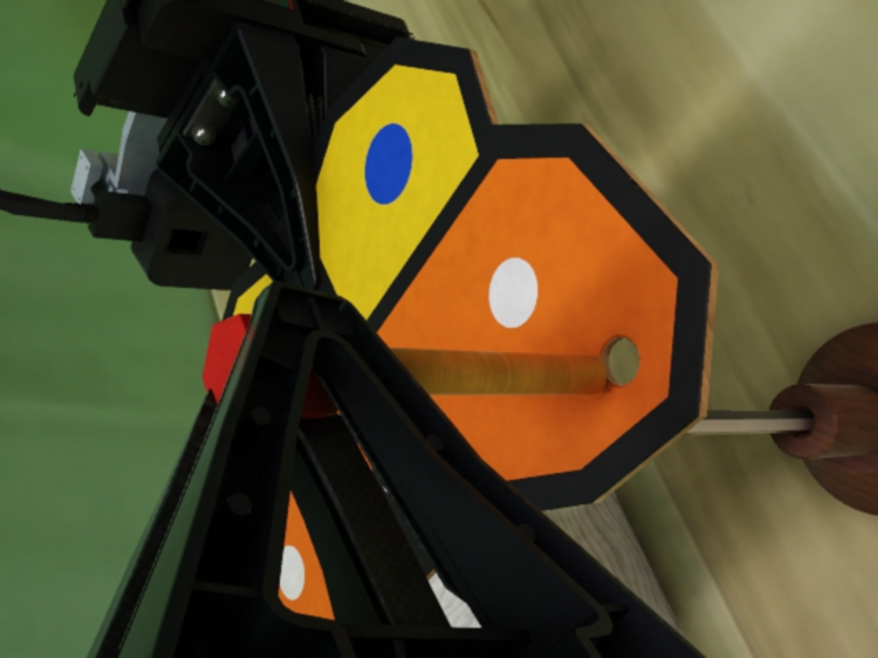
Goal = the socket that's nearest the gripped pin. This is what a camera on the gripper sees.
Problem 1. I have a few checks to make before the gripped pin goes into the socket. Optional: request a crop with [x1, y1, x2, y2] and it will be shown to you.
[490, 280, 670, 460]
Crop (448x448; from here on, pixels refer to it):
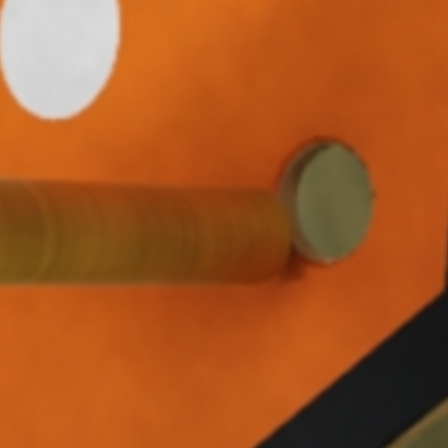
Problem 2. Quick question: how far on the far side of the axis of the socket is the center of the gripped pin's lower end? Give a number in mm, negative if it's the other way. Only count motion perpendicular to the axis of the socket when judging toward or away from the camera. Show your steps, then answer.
Leading end at [265, 236], socket at [321, 202]
Gap along the axis ≈ 2.4 mm
Pushed straight in, it lands at [284, 236]
Its miss has a component of 36.2 px farther from the camera
Scale that way ≈ 9.53 px/mm
Offset = 36.2 / 9.53 = 3.8 mm
Answer: 3.8
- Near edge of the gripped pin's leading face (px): [303, 237]
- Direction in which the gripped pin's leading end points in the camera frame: [0.77, 0.04, 0.64]
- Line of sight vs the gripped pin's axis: 41°
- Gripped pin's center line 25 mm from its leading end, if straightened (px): [41, 231]
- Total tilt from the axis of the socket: 0°
